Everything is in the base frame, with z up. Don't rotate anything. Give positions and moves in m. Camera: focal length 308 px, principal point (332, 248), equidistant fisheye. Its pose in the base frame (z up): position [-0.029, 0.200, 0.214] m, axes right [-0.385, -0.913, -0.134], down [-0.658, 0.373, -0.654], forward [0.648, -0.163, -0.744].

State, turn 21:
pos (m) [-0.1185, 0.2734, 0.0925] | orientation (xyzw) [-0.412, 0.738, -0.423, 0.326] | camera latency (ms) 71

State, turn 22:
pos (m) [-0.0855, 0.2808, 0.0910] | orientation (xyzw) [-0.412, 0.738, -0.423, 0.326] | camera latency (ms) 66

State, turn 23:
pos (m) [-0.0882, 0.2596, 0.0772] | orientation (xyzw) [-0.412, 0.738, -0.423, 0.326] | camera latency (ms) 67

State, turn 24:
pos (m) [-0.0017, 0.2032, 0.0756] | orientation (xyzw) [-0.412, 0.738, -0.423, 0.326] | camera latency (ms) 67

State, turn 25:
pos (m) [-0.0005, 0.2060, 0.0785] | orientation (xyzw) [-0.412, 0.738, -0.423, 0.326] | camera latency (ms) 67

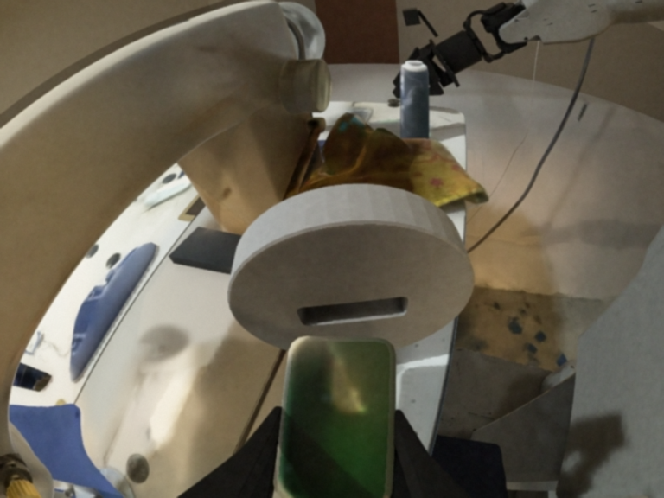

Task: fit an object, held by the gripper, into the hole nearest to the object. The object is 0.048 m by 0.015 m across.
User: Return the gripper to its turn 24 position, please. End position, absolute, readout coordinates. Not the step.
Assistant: [-0.0017, 0.2032, 0.0756]
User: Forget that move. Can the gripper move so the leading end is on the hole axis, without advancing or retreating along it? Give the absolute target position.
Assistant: [-0.0025, 0.2007, 0.0825]
